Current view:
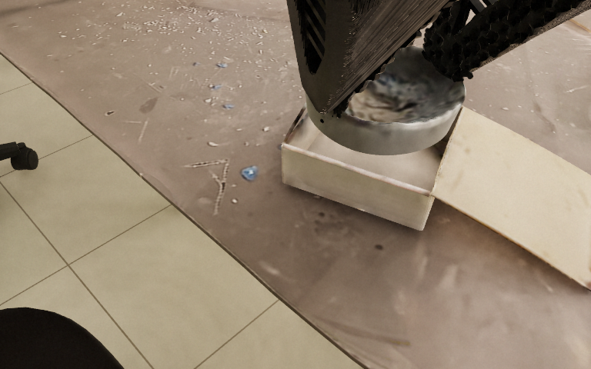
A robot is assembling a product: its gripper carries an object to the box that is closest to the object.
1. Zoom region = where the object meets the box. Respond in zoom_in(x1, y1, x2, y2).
zoom_in(220, 0, 550, 330)
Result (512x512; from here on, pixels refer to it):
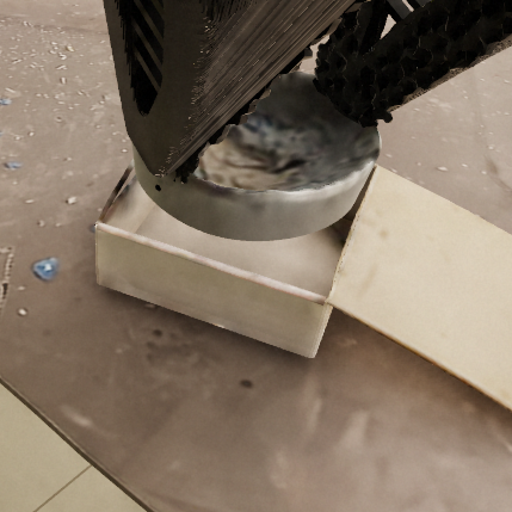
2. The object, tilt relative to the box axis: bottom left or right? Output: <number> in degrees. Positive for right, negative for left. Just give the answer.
-1
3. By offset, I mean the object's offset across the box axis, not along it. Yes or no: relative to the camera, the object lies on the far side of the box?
No
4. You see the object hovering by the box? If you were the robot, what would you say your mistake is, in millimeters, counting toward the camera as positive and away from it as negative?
+3.7 mm
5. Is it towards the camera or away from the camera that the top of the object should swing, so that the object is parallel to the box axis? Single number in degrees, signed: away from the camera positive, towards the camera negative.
0
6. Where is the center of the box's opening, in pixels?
[245, 195]
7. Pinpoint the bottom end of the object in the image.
[244, 174]
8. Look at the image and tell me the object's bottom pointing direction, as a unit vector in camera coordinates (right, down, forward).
[-0.03, 0.71, 0.70]
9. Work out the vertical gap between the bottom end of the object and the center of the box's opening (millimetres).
8.3
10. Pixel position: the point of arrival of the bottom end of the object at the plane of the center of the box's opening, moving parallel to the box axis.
[239, 204]
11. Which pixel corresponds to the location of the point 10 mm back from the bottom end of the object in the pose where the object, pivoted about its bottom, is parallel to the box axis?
[250, 135]
